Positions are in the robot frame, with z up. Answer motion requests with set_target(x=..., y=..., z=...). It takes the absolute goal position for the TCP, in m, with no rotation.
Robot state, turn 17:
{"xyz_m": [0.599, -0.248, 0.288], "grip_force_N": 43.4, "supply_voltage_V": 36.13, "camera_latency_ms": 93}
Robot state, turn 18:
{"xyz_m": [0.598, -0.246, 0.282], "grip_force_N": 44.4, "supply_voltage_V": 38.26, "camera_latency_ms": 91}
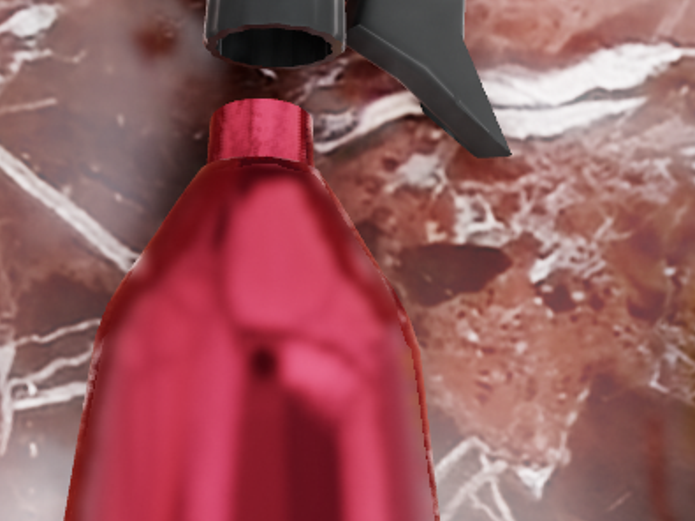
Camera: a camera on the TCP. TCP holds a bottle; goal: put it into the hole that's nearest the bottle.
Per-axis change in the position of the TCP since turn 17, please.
[-0.001, 0.002, -0.006]
